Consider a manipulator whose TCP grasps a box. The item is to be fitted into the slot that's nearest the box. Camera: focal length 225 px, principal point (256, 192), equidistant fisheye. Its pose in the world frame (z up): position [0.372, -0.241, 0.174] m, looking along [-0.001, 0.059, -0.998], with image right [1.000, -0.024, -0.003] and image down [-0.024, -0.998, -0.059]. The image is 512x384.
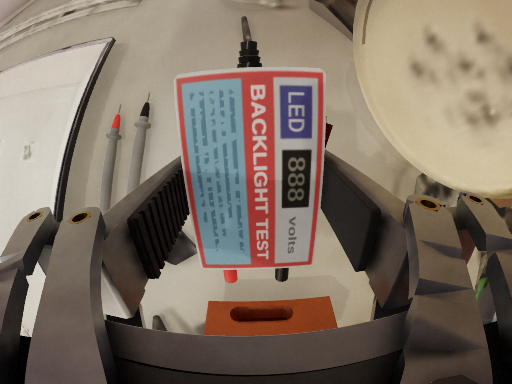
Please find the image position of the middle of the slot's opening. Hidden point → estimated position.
(261, 313)
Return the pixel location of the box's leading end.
(256, 278)
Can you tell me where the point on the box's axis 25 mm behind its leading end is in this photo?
(254, 245)
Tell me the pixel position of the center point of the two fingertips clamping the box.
(253, 168)
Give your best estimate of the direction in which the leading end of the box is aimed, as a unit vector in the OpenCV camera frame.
[0.03, 0.92, 0.39]
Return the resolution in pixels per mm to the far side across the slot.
1.3
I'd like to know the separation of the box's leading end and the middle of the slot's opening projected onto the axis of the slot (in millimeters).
28.3
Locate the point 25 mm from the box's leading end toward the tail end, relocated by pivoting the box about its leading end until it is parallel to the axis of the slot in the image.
(255, 248)
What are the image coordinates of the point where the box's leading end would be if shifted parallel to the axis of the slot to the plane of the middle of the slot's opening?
(257, 303)
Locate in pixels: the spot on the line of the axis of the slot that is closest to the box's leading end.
(261, 289)
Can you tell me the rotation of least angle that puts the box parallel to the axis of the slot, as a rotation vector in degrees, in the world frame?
[7, 0, -1]
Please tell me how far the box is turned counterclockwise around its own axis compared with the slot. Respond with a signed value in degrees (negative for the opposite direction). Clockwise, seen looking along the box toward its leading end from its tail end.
0
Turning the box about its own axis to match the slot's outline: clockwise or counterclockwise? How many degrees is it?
0 degrees
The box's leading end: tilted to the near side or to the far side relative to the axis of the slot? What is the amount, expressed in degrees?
7 degrees to the near side
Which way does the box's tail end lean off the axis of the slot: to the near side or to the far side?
far side
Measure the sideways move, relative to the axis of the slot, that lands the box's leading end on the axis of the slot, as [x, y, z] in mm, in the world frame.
[2.8, -4.7, 7.3]
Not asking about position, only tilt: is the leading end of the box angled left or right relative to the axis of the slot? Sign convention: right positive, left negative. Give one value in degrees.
+1
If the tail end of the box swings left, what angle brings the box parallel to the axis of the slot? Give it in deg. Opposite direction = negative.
-1
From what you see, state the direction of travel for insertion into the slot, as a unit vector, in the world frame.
[0.00, -0.84, -0.55]
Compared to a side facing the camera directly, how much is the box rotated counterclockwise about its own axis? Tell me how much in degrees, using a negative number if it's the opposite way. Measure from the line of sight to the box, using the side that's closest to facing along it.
-1
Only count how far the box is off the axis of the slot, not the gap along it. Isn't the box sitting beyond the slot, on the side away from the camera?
Yes
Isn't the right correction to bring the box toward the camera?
Yes
